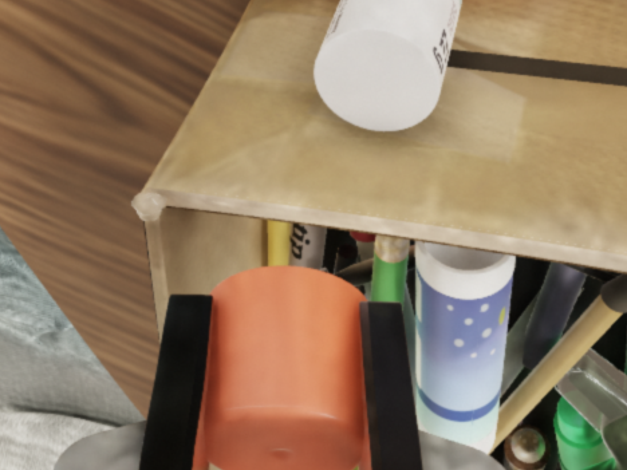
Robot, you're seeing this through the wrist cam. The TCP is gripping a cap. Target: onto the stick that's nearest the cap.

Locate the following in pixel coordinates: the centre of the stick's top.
(375,82)
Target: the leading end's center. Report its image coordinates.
(288,313)
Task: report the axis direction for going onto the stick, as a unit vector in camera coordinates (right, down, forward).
[0.29, -0.59, 0.75]
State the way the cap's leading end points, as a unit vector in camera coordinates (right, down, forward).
[0.07, -0.70, 0.71]
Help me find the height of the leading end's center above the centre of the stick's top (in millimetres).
57.7 mm
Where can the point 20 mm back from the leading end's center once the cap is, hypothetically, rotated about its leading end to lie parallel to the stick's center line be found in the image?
(254,414)
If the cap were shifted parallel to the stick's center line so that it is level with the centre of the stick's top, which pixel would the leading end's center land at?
(359,103)
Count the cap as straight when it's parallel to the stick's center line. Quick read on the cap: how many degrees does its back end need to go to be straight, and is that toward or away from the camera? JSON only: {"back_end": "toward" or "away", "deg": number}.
{"back_end": "toward", "deg": 4}
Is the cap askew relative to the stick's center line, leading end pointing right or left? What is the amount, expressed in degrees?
Left, 14 degrees
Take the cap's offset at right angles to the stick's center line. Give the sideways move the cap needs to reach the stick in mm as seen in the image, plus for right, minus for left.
+1.8 mm
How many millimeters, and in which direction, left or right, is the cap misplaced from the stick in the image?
1.8 mm, left
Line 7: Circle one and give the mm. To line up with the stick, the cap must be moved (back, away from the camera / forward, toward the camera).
Forward, toward the camera, 6.8 mm
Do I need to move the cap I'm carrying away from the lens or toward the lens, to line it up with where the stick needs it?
I need to move it toward the lens.
